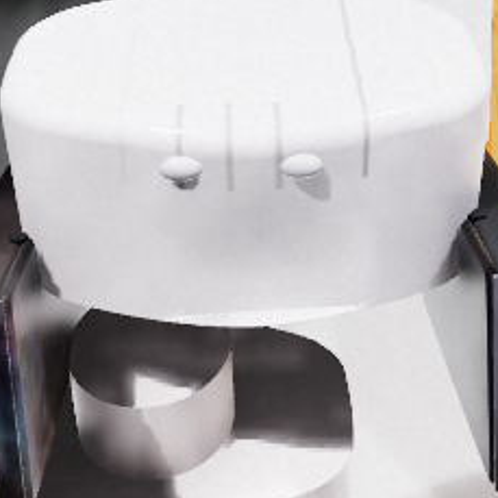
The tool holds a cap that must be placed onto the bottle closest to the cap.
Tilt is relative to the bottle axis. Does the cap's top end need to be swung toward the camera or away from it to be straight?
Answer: The top end needs to be swung toward the camera.

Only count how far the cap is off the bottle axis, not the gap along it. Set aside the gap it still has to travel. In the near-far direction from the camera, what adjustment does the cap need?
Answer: Move it nearer the camera.

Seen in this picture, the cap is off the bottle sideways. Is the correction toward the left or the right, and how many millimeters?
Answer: Toward the left, 11.8 mm

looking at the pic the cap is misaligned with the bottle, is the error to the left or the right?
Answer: to the right
